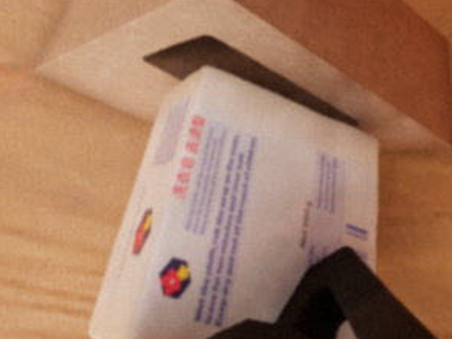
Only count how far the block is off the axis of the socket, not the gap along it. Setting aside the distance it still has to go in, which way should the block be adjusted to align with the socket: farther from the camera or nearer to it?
Nearer
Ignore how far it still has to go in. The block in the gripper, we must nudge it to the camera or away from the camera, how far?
To the camera, 8 mm.
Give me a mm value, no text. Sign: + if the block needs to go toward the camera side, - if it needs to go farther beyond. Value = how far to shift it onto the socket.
8
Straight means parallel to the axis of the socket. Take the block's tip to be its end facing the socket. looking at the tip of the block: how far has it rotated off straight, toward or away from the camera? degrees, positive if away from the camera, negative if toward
+2.1°
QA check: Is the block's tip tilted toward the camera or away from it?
The tip is tilted 2.1° away from the camera.
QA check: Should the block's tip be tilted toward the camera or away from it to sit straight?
The tip should be tilted 2.1° toward the camera.
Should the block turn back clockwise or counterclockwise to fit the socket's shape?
clockwise
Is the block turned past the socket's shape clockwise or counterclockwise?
counterclockwise
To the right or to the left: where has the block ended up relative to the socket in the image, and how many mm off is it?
To the right, 7 mm
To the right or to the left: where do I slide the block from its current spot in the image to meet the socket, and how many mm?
To the left, 7 mm
